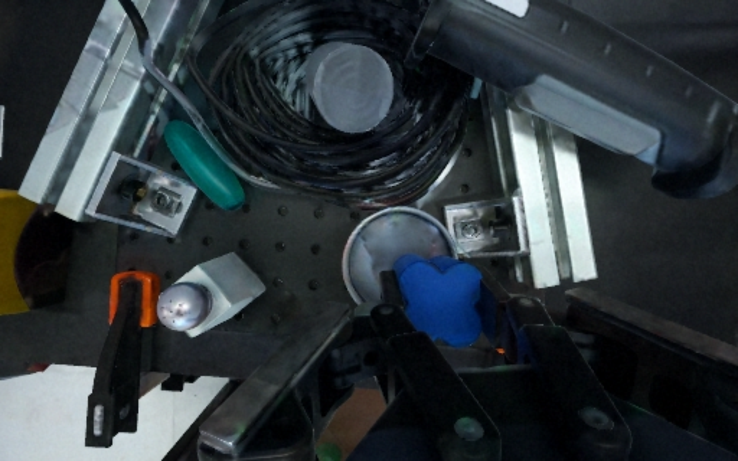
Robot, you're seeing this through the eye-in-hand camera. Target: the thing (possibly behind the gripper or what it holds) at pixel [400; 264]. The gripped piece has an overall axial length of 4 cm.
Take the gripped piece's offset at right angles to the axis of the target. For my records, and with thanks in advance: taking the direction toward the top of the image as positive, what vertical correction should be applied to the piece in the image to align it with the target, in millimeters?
+12.4 mm
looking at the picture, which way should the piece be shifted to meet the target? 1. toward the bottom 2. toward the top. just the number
2
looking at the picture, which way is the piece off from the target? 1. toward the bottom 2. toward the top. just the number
1
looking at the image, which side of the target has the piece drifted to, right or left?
right
